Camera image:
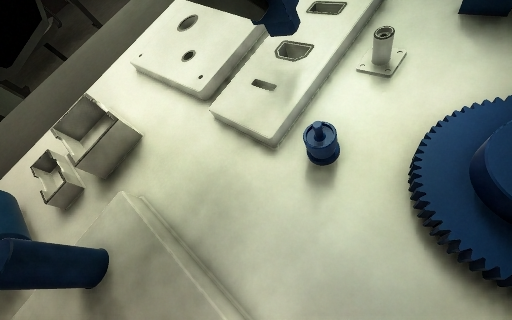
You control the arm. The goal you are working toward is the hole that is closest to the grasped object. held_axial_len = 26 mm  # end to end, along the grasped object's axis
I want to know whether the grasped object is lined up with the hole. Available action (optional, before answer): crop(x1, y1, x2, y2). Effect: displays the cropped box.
crop(230, 0, 340, 110)
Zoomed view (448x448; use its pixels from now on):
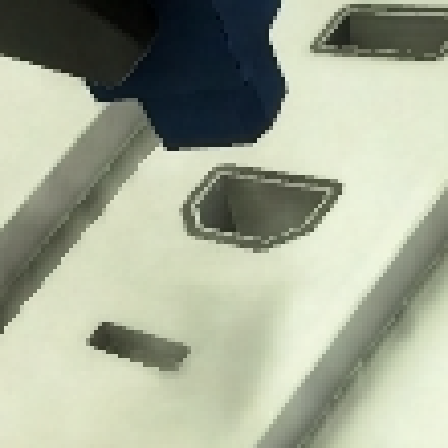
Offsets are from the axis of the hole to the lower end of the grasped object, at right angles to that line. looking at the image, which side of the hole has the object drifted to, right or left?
left
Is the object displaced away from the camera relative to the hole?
No
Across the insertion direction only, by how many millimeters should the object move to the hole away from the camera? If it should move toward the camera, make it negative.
+2.5 mm
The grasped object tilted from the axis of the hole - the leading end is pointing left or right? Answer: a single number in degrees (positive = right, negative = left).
8
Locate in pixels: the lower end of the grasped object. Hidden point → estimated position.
[218, 121]
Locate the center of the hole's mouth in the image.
[252, 207]
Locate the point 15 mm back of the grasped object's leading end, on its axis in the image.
[169, 16]
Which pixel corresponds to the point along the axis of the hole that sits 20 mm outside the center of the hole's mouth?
[215, 70]
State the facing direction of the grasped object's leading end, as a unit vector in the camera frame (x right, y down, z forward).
[0.47, 0.32, 0.82]
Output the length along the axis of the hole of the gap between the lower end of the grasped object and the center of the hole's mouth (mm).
15.3 mm
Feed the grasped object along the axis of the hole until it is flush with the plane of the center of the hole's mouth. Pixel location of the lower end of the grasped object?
[246, 221]
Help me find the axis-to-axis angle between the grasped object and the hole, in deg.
10 deg
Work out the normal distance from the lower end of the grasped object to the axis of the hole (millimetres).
2.8 mm
